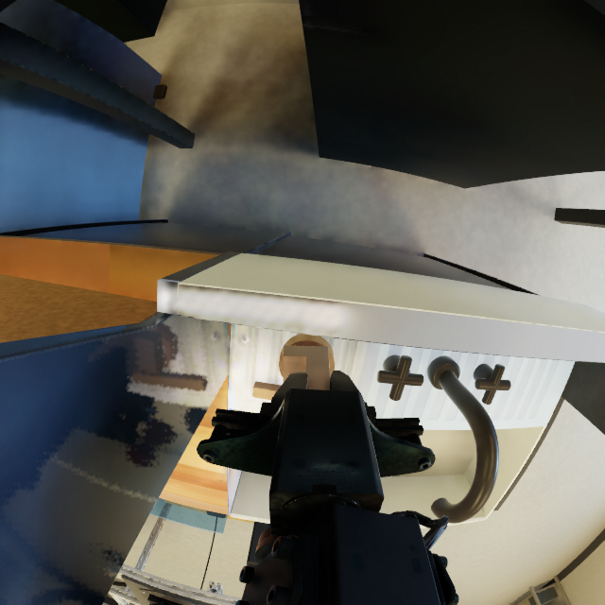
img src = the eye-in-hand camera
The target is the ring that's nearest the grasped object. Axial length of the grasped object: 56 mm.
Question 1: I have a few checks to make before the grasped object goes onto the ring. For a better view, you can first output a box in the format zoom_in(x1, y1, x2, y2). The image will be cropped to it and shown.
zoom_in(220, 310, 340, 430)
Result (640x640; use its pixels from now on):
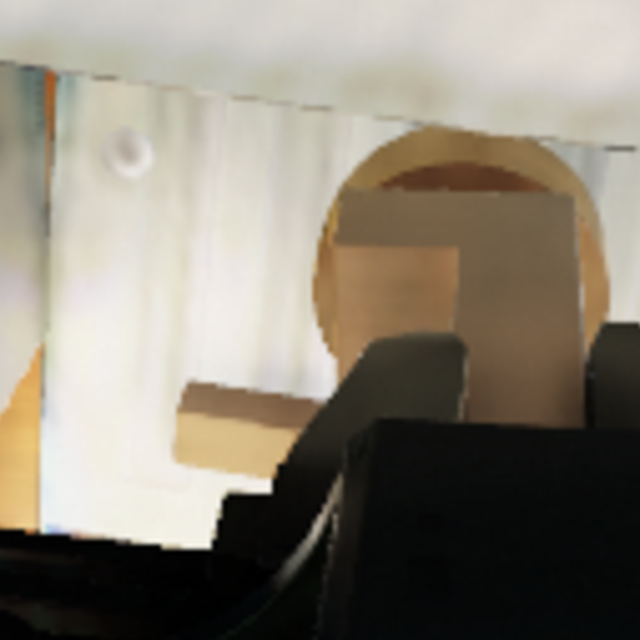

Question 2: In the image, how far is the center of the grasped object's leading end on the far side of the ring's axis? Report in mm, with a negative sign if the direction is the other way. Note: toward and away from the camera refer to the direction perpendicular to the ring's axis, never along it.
-3.5

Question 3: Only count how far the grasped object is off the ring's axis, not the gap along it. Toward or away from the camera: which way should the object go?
Away from the camera

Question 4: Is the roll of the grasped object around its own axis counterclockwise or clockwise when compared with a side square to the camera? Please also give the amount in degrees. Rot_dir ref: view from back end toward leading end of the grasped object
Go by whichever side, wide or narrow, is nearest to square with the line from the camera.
Counterclockwise, 2°
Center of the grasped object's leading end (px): [457, 283]
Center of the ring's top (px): [461, 299]
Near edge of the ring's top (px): [468, 160]
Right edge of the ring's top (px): [611, 306]
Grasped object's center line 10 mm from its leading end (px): [455, 324]
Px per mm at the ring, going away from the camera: 6.7
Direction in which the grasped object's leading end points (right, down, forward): [0.04, -0.34, 0.94]
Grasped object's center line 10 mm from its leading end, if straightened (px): [455, 318]
